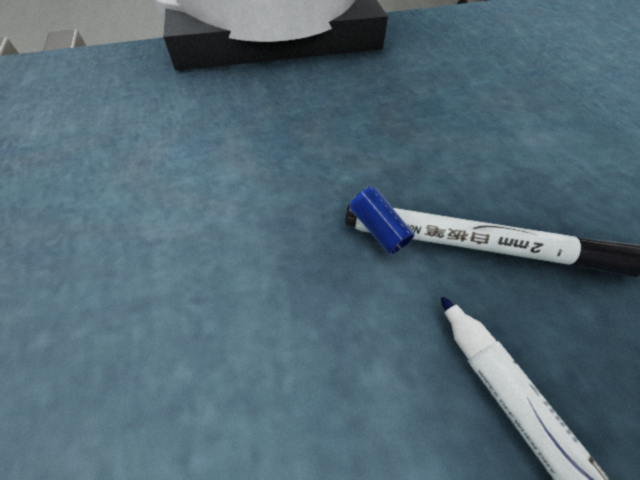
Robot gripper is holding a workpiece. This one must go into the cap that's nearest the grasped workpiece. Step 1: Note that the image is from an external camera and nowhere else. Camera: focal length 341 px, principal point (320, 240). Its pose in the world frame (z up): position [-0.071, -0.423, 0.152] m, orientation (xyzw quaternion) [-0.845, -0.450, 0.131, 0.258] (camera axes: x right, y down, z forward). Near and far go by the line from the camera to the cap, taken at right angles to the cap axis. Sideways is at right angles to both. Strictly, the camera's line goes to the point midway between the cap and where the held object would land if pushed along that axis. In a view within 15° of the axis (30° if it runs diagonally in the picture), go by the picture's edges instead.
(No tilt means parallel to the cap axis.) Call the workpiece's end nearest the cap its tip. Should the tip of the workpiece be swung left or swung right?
It should be swung left.

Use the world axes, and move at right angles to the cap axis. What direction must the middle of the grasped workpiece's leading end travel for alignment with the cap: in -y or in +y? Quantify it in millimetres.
+y, 0.2 mm
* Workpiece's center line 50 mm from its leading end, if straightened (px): (530, 402)

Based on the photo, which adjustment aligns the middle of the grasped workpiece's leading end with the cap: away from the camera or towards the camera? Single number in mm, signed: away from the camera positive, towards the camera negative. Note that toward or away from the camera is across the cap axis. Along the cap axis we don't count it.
-2.6
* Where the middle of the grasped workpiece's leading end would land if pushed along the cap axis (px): (399, 247)
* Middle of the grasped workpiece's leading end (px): (442, 297)

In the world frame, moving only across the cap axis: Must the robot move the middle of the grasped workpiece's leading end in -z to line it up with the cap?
No

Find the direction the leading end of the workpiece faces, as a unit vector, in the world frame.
[-0.99, 0.13, -0.02]
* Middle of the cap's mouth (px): (402, 244)
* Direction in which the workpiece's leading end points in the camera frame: [-0.44, -0.74, 0.51]
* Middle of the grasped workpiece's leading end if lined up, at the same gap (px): (445, 295)

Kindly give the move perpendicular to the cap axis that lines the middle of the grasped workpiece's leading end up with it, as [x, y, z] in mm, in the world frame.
[0.3, 0.2, 3.1]
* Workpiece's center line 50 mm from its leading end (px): (528, 410)

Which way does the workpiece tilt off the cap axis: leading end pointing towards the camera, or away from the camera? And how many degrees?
Away, 10 degrees

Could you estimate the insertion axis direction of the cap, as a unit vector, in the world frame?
[-0.99, 0.00, 0.11]
